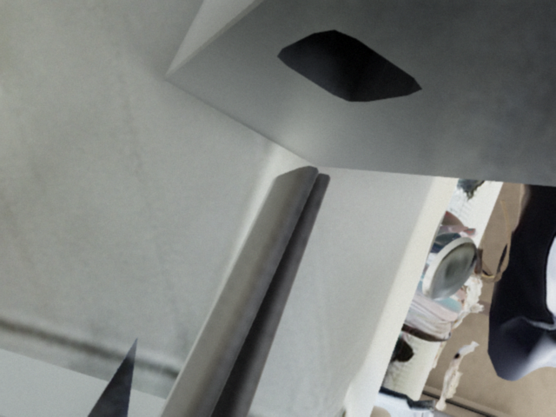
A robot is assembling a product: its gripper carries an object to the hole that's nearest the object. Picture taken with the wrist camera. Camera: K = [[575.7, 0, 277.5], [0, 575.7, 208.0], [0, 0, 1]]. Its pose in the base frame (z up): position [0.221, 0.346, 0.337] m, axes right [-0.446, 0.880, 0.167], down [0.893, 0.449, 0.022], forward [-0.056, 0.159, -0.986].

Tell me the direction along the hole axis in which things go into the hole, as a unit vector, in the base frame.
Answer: [-1.00, 0.00, 0.00]
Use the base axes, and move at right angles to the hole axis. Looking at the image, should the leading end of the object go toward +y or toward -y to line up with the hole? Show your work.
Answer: Move to the right ≈ -0.8 mm, along [0.00, 0.99, 0.16]
Move further from the camera ≈ -8.2 mm, along [0.00, 0.16, -0.99]
y: -0.8 × 0.99 + -8.2 × 0.16 = -2.1 mm
Answer: -y
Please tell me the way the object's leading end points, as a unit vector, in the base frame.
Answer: [-0.97, -0.02, -0.23]
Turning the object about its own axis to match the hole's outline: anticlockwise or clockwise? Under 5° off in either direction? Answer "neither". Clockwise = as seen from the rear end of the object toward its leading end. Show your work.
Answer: Across its leading end, its midline runs from (287, 171) to (312, 185)
Matched to the hole, that would run from (287, 171) to (312, 185)
So it's rolled about 0°
Answer: neither
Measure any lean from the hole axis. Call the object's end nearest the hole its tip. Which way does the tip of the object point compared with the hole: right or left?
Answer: Left
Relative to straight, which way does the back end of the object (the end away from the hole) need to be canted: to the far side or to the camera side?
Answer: Far side
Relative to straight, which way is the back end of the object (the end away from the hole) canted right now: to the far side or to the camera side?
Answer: Camera side
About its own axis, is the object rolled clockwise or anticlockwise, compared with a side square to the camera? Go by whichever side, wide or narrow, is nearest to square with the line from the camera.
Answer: clockwise
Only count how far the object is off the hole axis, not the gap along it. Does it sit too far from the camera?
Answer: Yes.
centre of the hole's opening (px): (342, 71)
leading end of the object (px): (300, 178)
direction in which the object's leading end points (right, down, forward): [0.37, -0.88, 0.28]
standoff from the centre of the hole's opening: 7.6 mm
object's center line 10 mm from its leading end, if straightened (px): (249, 281)
